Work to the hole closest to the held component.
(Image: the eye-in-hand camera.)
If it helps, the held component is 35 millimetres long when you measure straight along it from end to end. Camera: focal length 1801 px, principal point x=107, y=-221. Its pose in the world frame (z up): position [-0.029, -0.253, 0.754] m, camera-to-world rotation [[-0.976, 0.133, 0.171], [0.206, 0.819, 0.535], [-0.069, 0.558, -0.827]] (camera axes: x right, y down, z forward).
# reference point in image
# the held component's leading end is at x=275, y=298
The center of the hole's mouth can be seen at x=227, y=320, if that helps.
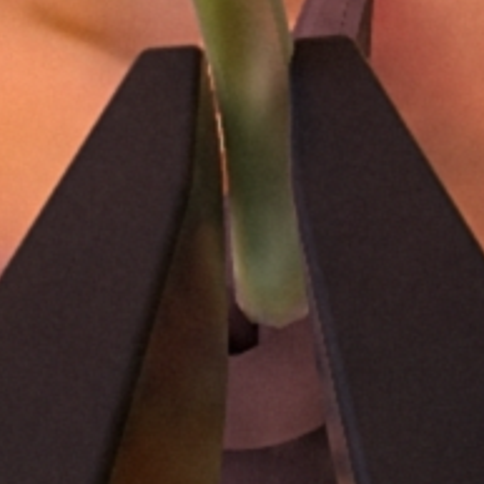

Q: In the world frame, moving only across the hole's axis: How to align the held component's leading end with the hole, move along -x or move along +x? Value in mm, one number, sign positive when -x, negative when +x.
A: -3
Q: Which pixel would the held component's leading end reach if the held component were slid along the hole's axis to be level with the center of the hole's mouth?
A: x=274, y=360
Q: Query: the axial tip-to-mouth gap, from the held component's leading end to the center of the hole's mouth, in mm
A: 7
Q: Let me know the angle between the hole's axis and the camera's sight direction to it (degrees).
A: 39
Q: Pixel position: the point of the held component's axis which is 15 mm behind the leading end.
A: x=252, y=145
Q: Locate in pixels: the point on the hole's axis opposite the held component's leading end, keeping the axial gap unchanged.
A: x=227, y=259
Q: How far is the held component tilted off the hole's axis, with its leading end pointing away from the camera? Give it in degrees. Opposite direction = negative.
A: 1
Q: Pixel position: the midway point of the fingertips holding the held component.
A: x=250, y=97
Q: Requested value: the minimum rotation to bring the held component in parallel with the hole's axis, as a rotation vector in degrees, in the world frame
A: [1, 0, -7]
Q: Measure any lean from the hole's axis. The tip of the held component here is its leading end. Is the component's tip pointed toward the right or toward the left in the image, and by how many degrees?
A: Toward the right, 7°
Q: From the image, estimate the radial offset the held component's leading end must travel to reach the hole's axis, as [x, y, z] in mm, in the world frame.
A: [3.4, -0.6, -3.4]
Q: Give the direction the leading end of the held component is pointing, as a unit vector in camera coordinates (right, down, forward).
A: [0.15, 0.82, 0.55]
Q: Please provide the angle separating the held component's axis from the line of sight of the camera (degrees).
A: 40
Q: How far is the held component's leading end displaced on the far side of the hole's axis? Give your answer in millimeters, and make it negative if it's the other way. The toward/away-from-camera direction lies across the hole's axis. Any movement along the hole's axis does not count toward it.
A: -3
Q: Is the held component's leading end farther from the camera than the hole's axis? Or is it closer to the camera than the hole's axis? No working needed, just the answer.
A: closer
